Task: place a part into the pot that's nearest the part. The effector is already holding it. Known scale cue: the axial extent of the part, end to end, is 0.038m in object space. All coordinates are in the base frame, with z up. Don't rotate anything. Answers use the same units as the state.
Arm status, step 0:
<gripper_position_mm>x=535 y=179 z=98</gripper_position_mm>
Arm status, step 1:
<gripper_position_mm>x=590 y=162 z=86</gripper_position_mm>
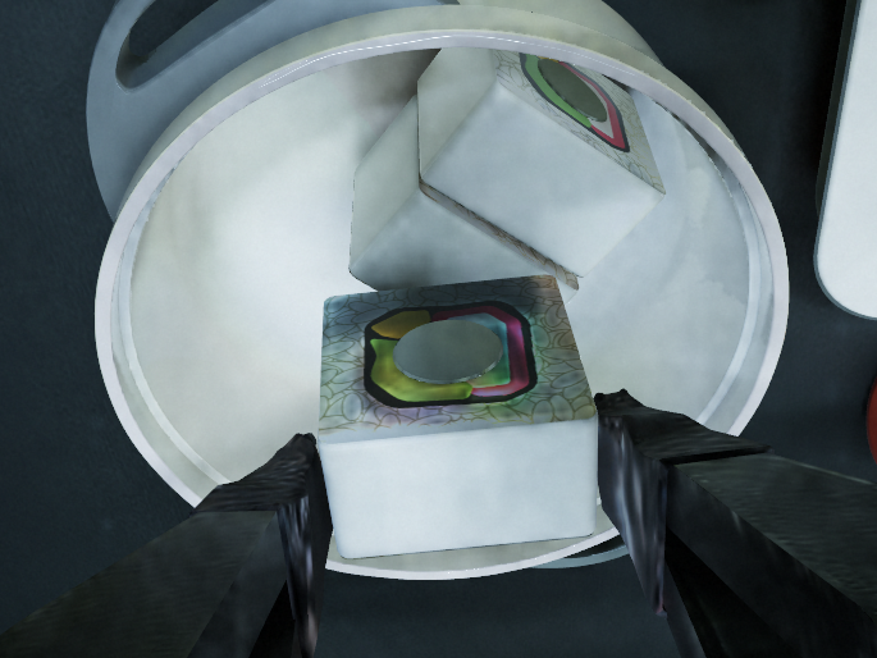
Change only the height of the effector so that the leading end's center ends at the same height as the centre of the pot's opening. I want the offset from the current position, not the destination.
x=0 y=0 z=-3
